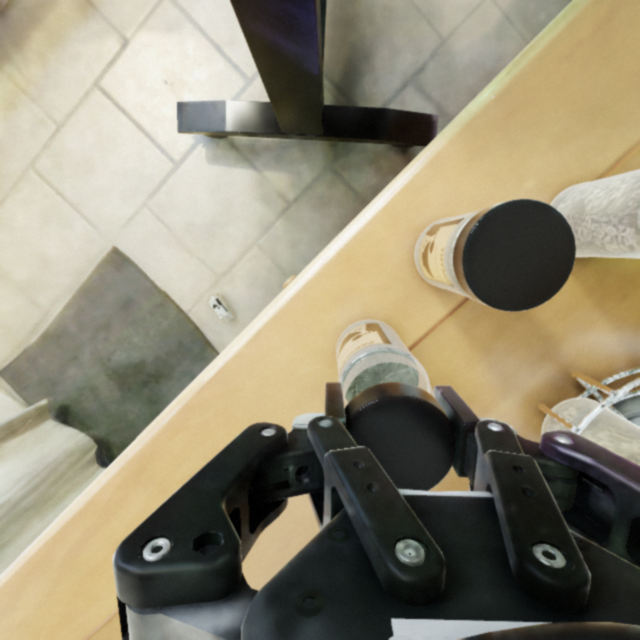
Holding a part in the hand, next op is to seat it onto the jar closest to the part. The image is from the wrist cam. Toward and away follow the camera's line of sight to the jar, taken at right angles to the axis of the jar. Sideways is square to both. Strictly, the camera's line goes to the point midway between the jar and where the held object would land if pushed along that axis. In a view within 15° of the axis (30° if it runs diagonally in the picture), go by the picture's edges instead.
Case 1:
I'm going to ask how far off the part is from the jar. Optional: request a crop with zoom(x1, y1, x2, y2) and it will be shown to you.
zoom(280, 290, 470, 480)
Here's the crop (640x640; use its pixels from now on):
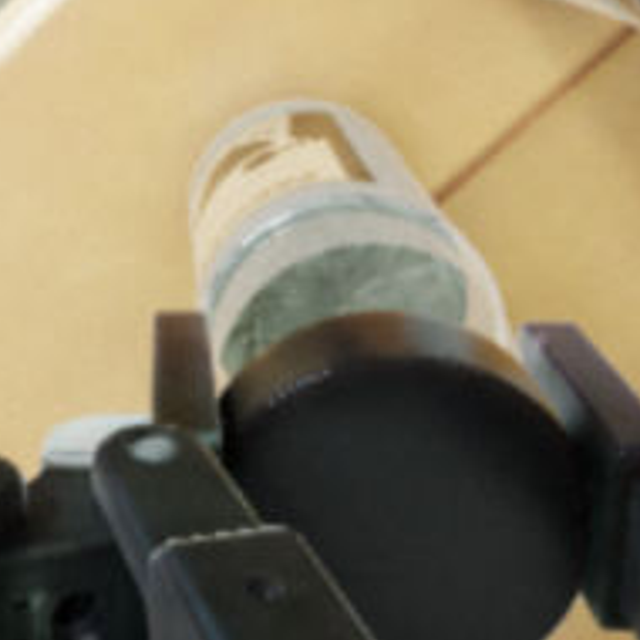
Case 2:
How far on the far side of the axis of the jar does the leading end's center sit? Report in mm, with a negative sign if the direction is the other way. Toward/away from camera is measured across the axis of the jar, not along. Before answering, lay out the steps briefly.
Leading end at (378, 478), jar at (352, 347)
Gap along the axis ≈ 26.3 mm
Pushed straight on, it lands at (347, 387)
Its miss has a component of 36.1 px farther from the camera
Scale that way ≈ 6.64 px/mm
Offset = 36.1 / 6.64 = 5.4 mm
Final answer: 5.4
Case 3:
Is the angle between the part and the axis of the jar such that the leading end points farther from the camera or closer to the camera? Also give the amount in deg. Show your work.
Leading end at (378, 478)
10 mm back along its center line: (392, 527)
If it were straight, that would be at (393, 522)
The difference has a component of 4.8 px farther from the camera
At about 8.1 px/mm, that's 4.8 / 8.1 = 0.6 mm
Its rear end leans asin(0.6 / 10) = 3° that way, so its leading end points closer to the camera
Final answer: 3° closer
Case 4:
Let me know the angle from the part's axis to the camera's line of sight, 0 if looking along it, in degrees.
33
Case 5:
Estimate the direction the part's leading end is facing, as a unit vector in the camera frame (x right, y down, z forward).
[0.03, -0.26, 0.97]
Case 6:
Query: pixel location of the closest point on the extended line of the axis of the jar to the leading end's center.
(384, 432)
